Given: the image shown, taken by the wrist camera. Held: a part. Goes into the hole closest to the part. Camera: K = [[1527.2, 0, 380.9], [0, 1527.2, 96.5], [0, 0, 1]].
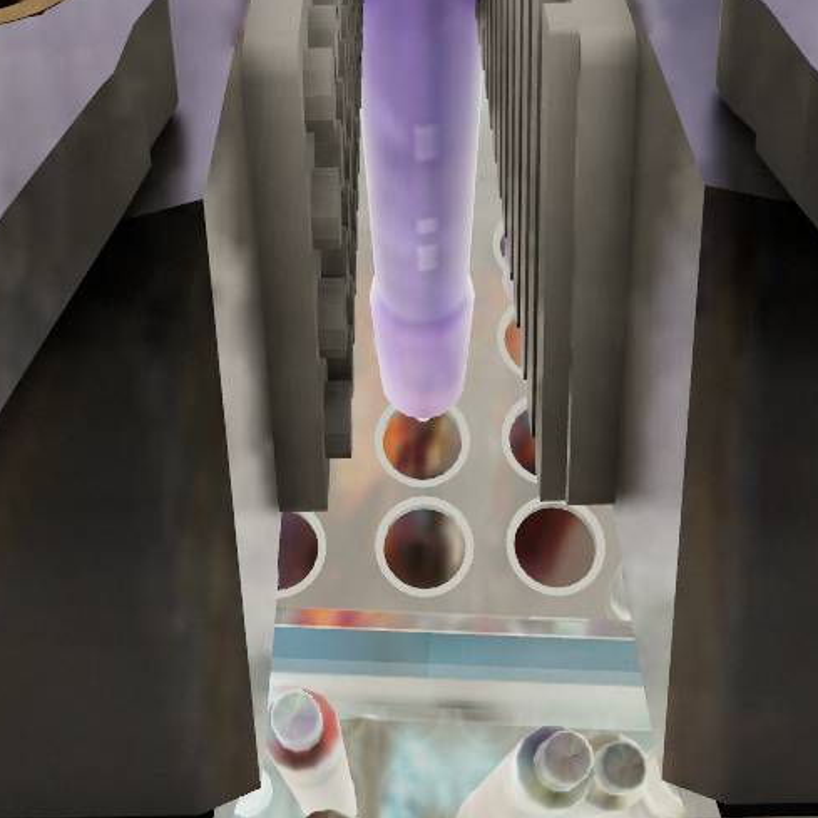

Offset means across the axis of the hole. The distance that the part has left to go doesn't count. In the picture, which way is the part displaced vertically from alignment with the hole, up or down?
Down
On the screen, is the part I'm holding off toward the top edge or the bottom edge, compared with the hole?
bottom
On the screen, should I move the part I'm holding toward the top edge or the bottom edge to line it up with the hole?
top
